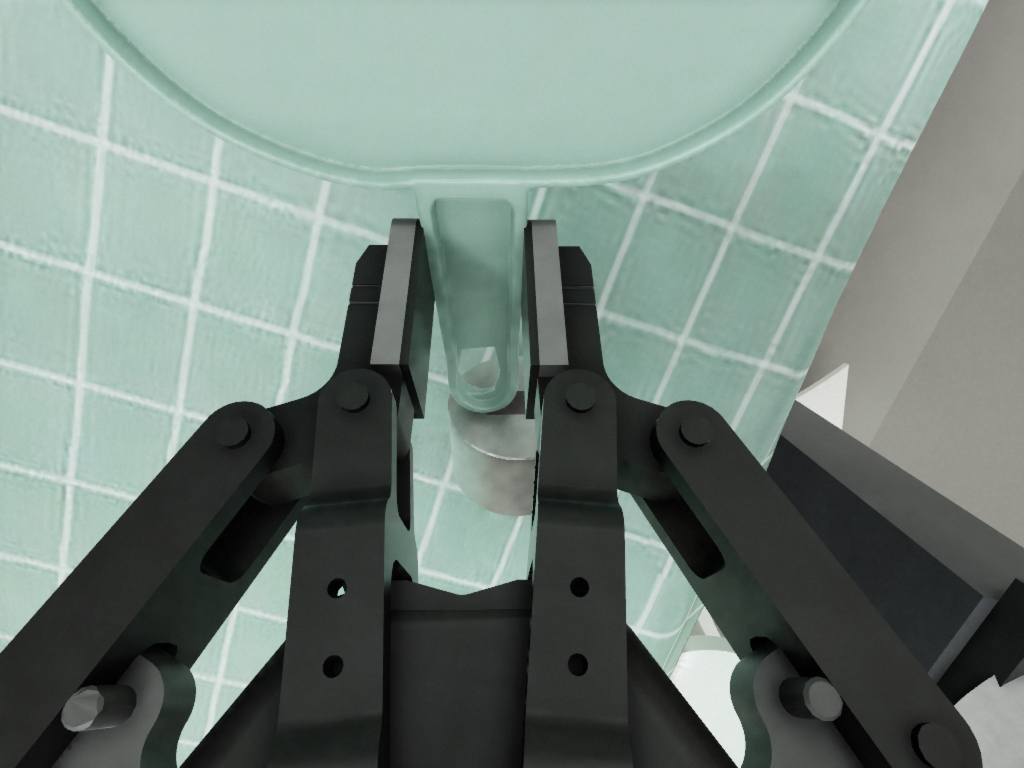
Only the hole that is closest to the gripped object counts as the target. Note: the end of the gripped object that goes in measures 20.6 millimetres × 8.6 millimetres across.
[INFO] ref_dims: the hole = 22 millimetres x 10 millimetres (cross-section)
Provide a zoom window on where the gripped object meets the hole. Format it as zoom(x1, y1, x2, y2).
zoom(370, 150, 660, 440)
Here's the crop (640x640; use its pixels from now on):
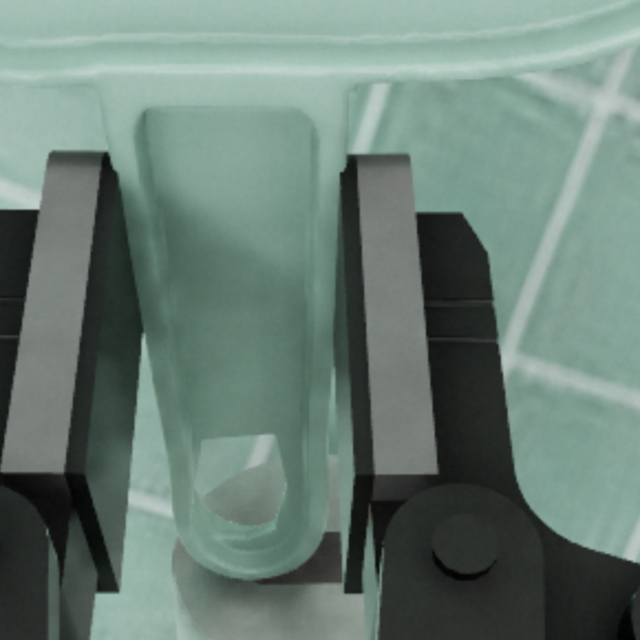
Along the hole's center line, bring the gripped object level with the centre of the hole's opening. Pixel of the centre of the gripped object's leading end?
(252, 561)
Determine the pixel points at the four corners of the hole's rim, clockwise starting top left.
(249, 532), (398, 531), (405, 582), (249, 584)
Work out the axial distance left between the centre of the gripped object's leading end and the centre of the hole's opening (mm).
1
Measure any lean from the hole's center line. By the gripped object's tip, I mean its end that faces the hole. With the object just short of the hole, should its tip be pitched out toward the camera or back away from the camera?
Out toward the camera
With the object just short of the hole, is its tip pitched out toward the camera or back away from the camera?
Back away from the camera
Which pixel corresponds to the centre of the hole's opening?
(326, 557)
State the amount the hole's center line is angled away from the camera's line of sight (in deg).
42.4
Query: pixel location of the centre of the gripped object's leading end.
(252, 558)
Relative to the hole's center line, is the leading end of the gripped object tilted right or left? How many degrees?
1.0° right
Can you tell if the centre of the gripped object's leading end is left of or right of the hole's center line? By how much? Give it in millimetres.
11 mm left
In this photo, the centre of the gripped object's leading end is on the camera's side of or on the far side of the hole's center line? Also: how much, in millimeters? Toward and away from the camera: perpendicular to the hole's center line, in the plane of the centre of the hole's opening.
1 mm to the camera's side
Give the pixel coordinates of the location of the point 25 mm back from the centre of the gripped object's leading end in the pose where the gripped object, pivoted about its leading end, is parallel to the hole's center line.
(249, 426)
